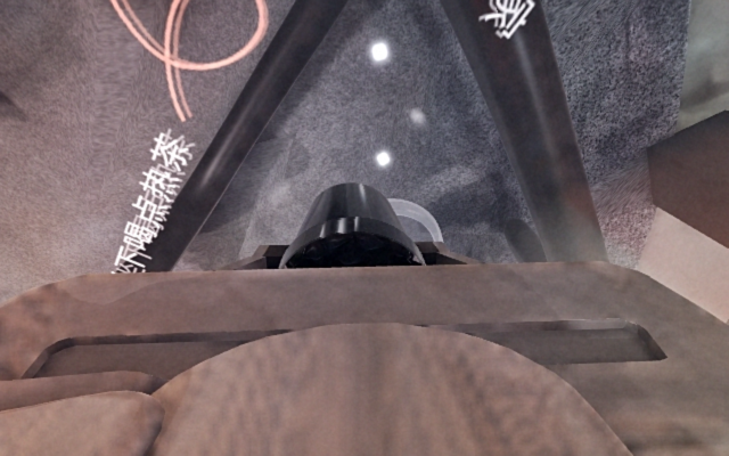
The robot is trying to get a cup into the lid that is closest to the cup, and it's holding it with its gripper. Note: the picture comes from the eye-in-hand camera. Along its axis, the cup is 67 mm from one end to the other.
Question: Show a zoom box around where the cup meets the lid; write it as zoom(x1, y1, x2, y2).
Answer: zoom(230, 30, 510, 310)
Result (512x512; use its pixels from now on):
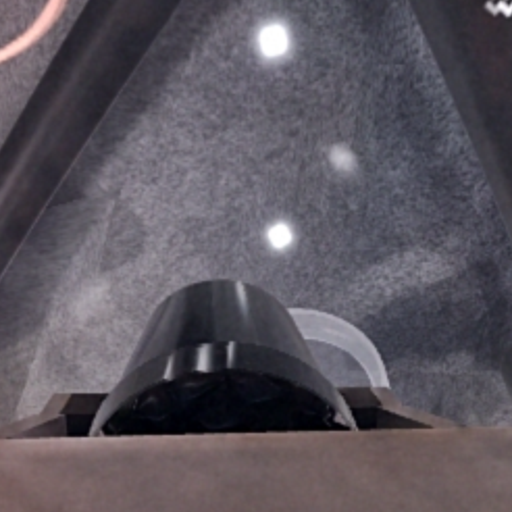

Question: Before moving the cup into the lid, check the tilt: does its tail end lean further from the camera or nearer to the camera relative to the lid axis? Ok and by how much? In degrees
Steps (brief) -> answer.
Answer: If it were straight, the cup would be seen about 30° from end-on
It's seen about 29° from end-on
Its tail end leans 30 - 29 = 1° nearer to the camera, so its leading end points further from the camera
So: 1° nearer

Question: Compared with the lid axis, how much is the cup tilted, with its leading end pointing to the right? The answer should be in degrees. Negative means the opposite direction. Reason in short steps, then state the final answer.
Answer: Leading end at (220, 352)
30 mm back along its center line: (222, 404)
If it were straight, that would be at (220, 405)
The difference has a component of 2.0 px to the right
At about 3.61 px/mm, that's 2.0 / 3.61 = 0.6 mm
Its tail end leans asin(0.6 / 30) = 1° that way, so its leading end points to the left
So: -1

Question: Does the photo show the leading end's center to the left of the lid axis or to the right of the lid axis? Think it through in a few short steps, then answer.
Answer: Leading end at (220, 352), lid at (292, 413)
Gap along the axis ≈ 4.1 mm
Pushed straight in, it lands at (220, 345)
Its miss has a component of 64.9 px to the left
Scale that way ≈ 2.98 px/mm
Offset = 64.9 / 2.98 = 21.8 mm
So: Left

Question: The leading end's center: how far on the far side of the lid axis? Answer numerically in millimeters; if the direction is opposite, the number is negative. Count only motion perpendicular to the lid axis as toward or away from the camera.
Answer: -29.5
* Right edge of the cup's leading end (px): (300, 344)
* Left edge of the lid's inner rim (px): (206, 421)
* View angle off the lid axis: 36°
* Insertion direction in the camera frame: [-0.03, -0.51, 0.86]
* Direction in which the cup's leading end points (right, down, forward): [-0.05, -0.49, 0.87]
